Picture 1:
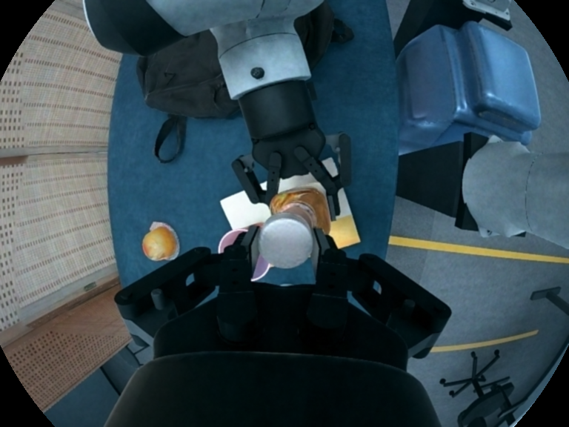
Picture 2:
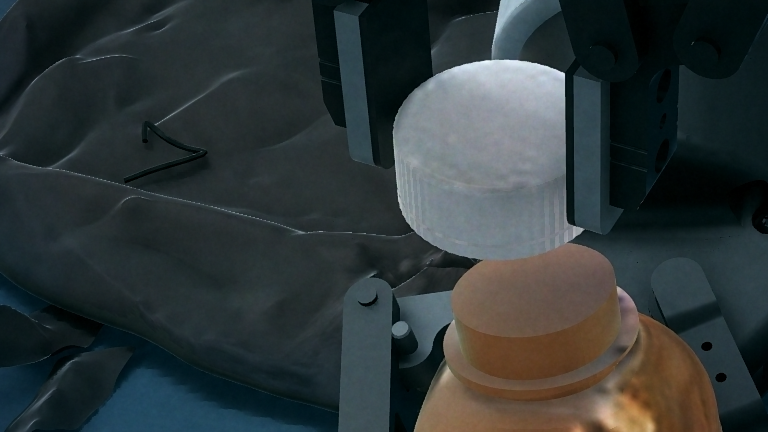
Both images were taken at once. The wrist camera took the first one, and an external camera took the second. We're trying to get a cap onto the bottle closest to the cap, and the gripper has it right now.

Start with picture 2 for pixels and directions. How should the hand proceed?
Tilt the cap's tail end 6° to the left and 11° away from the viewer, pivoting on its leading end. Move the cap 2.4 mm to the right. Then guide it straight on.

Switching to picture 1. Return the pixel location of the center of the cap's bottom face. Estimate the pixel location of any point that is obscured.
[285, 235]

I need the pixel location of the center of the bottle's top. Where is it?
[293, 226]

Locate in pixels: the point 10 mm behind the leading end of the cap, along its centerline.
[285, 241]

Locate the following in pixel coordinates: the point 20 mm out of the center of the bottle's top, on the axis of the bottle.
[289, 233]

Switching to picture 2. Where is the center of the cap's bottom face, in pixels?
[500, 191]

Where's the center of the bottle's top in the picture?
[532, 288]

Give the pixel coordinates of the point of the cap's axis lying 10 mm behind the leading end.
[498, 150]

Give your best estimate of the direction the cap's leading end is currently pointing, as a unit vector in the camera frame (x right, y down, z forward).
[0.07, 0.74, 0.67]

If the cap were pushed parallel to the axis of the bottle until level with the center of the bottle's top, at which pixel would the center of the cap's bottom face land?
[520, 291]

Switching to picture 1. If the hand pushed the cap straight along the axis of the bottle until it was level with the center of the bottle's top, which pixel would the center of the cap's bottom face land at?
[291, 228]
